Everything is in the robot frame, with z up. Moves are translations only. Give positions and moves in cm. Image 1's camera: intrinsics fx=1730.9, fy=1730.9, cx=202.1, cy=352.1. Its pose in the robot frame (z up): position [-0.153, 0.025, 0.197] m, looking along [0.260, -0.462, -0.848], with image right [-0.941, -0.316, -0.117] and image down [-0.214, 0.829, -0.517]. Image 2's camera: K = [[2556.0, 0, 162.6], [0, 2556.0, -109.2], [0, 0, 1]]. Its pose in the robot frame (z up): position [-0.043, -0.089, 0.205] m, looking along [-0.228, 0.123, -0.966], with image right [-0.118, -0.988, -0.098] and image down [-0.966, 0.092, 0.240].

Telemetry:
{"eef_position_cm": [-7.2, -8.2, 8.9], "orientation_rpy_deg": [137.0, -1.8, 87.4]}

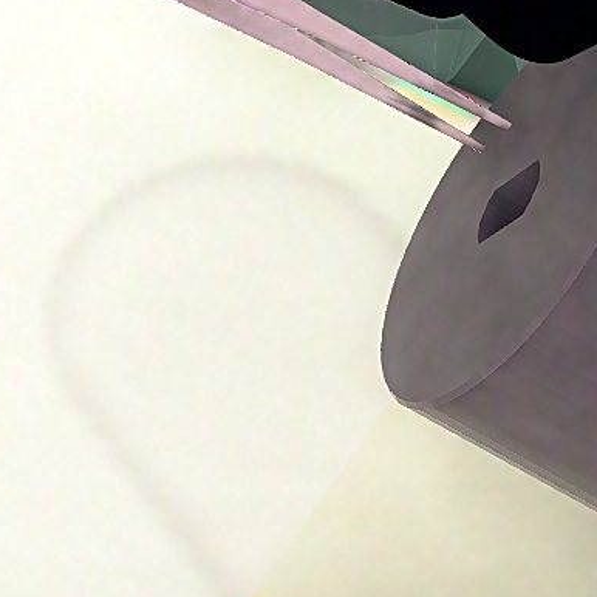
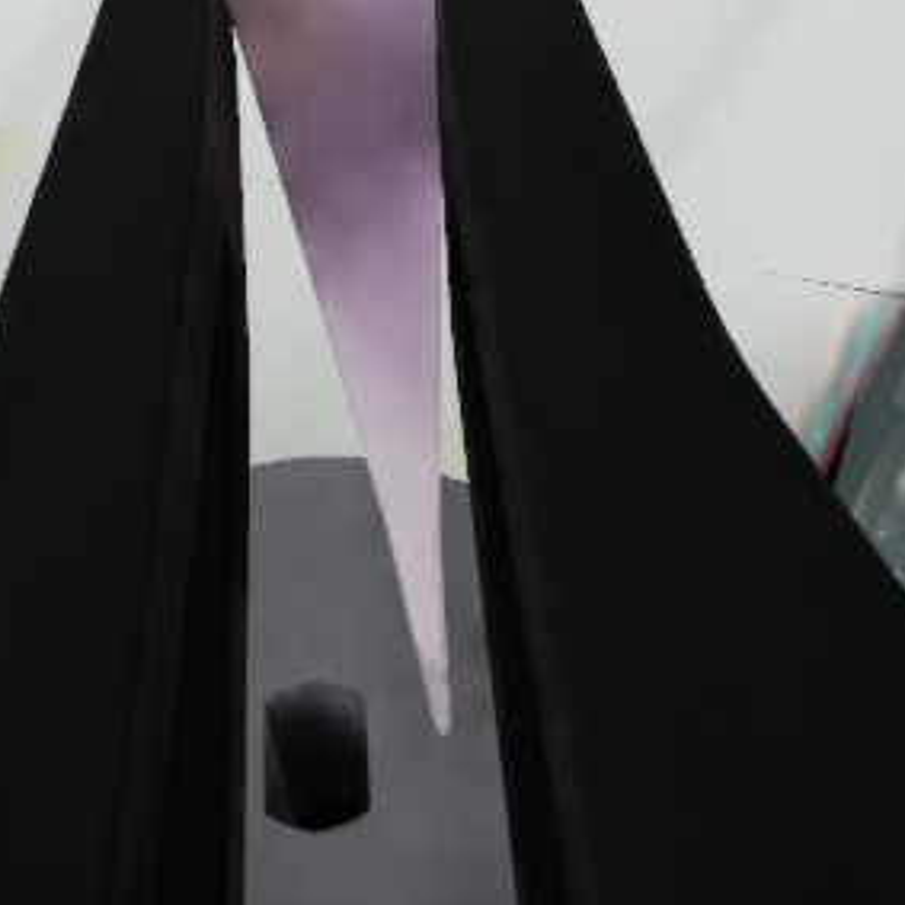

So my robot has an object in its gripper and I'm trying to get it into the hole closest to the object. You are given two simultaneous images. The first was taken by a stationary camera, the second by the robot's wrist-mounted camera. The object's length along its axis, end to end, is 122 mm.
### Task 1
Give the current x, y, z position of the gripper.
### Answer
[-7.2, -8.2, 8.9]
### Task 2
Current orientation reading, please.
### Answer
[137.0, -1.8, 87.4]
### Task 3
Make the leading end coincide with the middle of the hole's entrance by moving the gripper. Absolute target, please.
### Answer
[-7.5, -7.4, 9.0]
